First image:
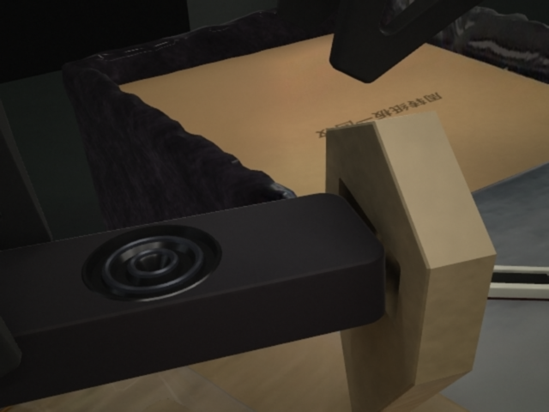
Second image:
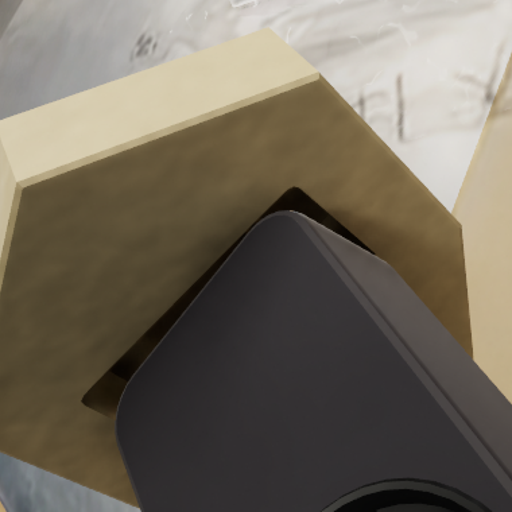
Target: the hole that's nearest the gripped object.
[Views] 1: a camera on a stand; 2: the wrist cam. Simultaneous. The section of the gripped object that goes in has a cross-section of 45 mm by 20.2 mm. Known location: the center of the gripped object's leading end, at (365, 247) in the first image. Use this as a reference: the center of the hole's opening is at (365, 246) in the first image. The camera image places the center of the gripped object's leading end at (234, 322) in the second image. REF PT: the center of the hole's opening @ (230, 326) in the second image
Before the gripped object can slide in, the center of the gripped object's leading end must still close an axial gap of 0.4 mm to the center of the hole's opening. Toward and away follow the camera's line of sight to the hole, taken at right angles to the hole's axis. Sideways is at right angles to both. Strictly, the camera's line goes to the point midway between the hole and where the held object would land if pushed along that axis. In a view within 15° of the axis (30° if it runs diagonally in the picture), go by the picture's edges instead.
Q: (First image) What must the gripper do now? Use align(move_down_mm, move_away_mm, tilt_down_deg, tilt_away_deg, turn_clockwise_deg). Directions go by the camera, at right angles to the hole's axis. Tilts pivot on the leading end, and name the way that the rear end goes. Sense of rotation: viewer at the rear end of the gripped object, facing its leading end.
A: align(-0.5, 0.9, 1, 0, 8)
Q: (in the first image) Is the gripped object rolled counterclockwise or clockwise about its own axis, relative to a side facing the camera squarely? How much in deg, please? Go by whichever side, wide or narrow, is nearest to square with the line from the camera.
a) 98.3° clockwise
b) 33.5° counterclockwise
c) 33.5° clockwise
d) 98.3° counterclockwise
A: c
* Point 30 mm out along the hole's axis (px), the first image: (269, 266)
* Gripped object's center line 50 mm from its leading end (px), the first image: (201, 278)
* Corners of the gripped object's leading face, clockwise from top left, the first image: (343, 192), (391, 250), (389, 310), (343, 245)
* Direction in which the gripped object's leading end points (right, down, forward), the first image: [0.97, -0.16, 0.20]
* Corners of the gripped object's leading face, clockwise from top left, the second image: (263, 204), (351, 256), (208, 425), (113, 391)
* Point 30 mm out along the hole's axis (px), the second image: (312, 462)
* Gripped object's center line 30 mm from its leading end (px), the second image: (313, 460)
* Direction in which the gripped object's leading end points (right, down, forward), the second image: [-0.38, -0.53, 0.76]
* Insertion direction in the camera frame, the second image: [-0.40, -0.53, 0.75]
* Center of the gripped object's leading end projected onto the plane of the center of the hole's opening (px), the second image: (233, 321)
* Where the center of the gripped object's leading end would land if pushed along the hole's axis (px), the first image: (366, 247)
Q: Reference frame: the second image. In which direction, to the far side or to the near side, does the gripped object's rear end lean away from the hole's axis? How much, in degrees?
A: Near side, 0.8°
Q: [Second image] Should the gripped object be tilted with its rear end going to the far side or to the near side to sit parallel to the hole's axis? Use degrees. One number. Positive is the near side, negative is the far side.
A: -0.8
